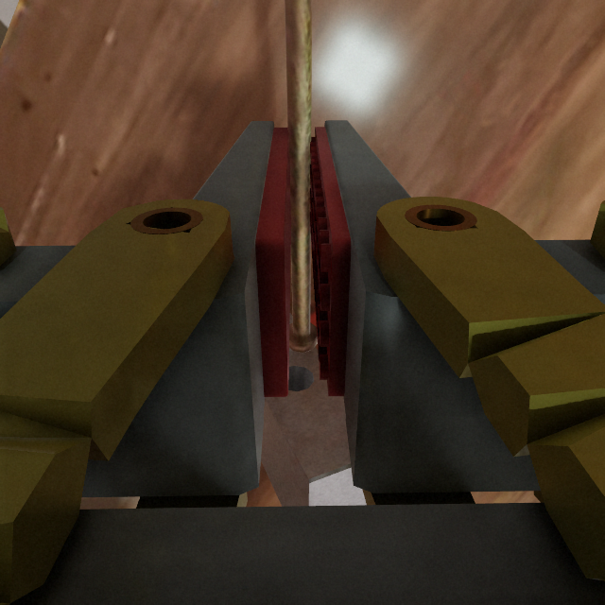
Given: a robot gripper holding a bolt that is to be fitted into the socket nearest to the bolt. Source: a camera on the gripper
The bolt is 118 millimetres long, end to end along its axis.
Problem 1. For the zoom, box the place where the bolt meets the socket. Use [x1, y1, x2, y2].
[210, 200, 430, 420]
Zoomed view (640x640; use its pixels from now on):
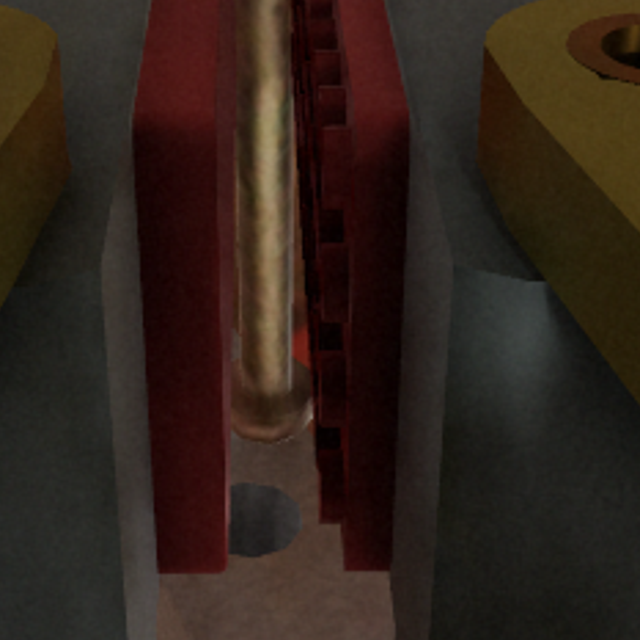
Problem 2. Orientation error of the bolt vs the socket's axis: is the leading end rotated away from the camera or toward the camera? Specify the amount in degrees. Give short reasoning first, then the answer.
If it were straight, the bolt would be seen about 51° from end-on
It's seen about 44° from end-on
Its tail end leans 51 - 44 = 7° toward the camera, so its leading end points away from the camera
Final answer: away, 7 degrees
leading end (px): (266, 415)
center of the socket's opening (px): (248, 519)
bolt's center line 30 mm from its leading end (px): (264, 144)
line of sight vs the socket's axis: 47 degrees
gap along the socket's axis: 12.0 mm
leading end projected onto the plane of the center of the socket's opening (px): (266, 514)
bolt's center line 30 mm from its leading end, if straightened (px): (267, 121)
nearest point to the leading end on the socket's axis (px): (248, 420)
